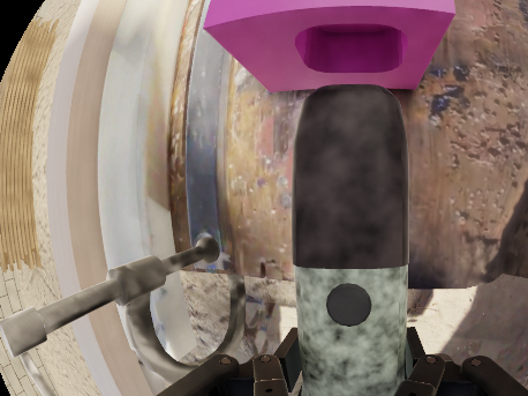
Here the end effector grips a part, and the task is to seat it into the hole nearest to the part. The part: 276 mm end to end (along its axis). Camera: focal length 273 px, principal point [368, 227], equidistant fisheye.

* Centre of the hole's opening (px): [351, 52]
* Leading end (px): [351, 101]
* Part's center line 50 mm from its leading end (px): [351, 190]
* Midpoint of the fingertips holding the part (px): [354, 339]
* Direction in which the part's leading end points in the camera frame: [0.00, -1.00, -0.02]
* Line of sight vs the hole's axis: 61°
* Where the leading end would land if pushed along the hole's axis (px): [353, 51]

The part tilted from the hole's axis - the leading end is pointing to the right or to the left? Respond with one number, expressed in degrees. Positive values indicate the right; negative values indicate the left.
0

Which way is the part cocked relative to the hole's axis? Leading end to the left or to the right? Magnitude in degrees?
0°

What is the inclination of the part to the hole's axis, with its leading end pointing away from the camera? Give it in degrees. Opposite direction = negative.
7

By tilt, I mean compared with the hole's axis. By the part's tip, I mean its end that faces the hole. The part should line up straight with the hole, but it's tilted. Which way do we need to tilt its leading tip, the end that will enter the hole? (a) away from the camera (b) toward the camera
b
